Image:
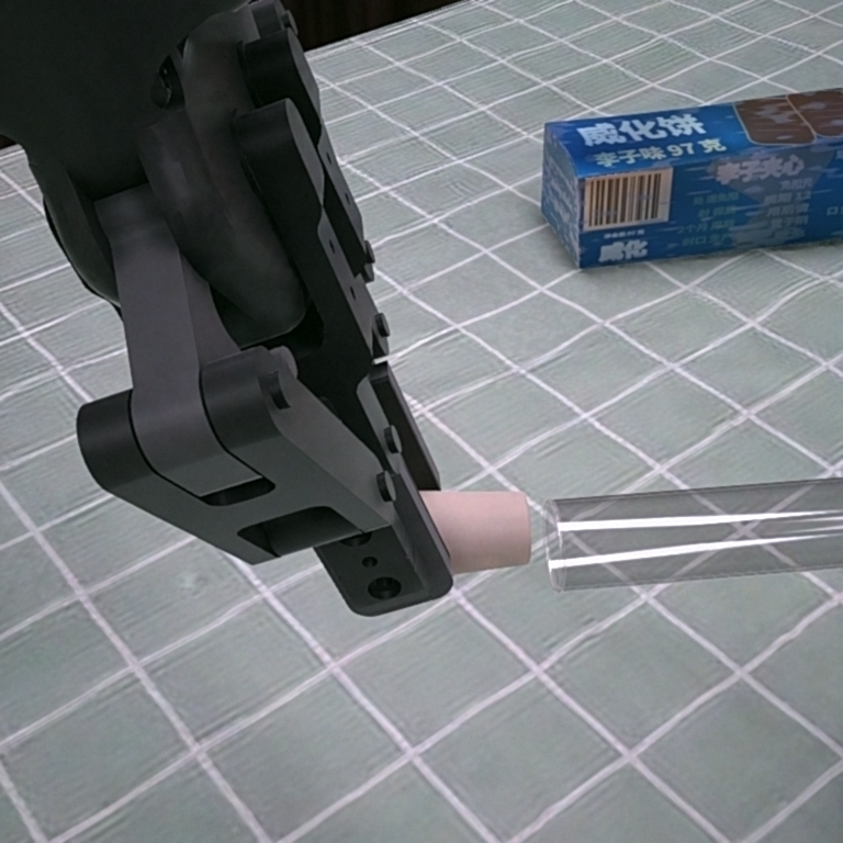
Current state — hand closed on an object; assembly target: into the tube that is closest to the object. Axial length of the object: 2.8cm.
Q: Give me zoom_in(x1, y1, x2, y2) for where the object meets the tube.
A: zoom_in(400, 370, 630, 600)
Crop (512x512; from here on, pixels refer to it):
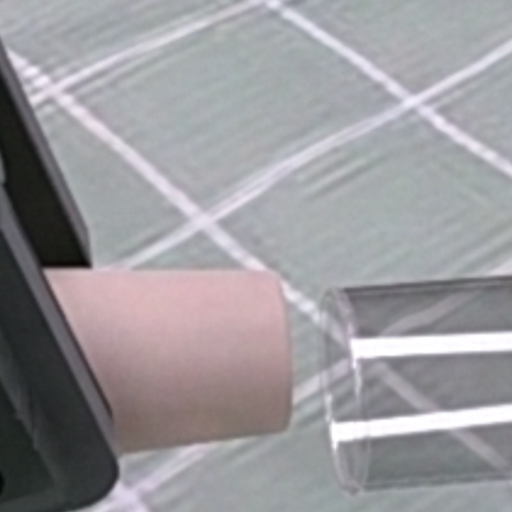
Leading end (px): [281, 350]
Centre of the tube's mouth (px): [336, 391]
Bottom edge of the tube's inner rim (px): [344, 484]
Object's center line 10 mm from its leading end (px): [176, 357]
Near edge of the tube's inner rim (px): [351, 391]
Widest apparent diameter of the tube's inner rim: 183 px
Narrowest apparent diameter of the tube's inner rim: 29 px
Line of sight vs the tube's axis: 81°
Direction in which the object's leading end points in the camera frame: [1.00, -0.06, 0.05]
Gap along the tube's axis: 4.5 mm
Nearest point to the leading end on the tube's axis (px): [288, 395]

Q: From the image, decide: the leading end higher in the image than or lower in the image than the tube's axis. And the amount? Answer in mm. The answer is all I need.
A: 4.2 mm higher

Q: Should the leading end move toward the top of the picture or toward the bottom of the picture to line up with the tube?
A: Down
